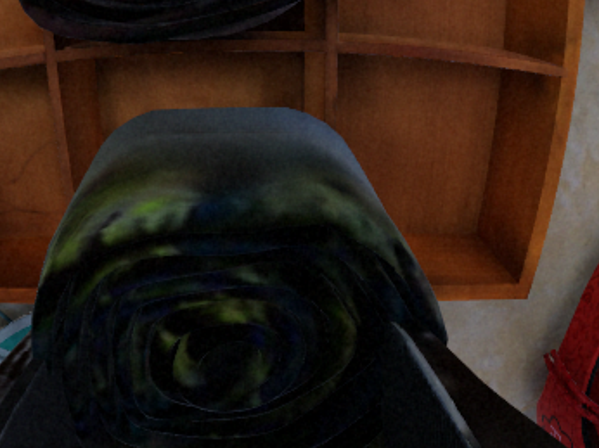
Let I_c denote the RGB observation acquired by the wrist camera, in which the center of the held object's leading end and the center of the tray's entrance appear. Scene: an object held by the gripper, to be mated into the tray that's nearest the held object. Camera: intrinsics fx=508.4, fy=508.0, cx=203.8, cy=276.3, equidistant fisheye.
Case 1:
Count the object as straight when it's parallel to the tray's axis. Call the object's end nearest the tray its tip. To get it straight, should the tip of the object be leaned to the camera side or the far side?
Lean it 5° to the far side.
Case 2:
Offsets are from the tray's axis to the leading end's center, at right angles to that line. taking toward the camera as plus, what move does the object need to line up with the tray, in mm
+10.3 mm
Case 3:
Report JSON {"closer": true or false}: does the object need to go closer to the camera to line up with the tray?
{"closer": true}
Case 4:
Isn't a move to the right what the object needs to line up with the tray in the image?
No
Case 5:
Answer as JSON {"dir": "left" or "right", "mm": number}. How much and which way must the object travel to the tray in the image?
{"dir": "left", "mm": 11.8}
